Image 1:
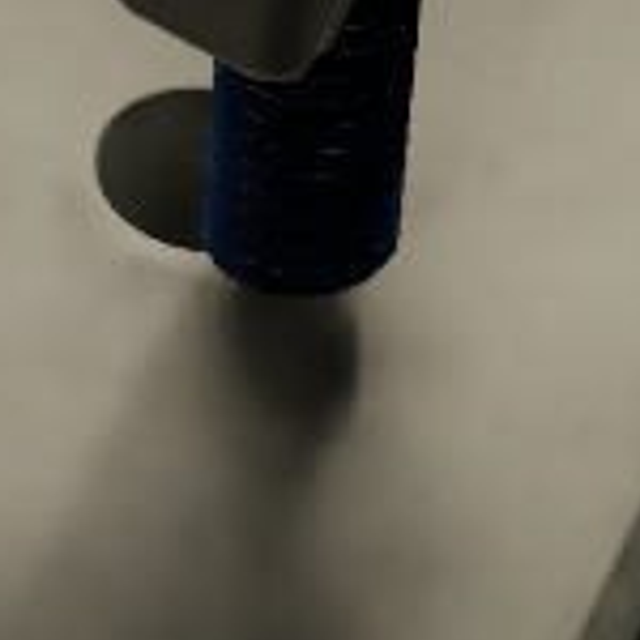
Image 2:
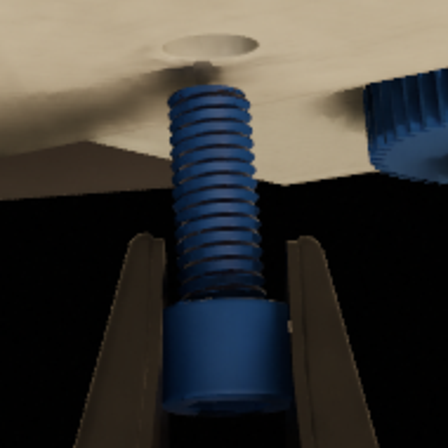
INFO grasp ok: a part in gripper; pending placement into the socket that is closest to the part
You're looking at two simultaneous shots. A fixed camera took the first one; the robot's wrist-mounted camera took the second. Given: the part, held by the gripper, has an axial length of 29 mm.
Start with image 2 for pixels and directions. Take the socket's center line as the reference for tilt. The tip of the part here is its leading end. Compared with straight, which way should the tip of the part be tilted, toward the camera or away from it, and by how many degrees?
Toward the camera, 7°
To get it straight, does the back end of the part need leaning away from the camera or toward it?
Away from the camera
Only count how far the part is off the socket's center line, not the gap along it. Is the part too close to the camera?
No.
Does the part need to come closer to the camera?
Yes.
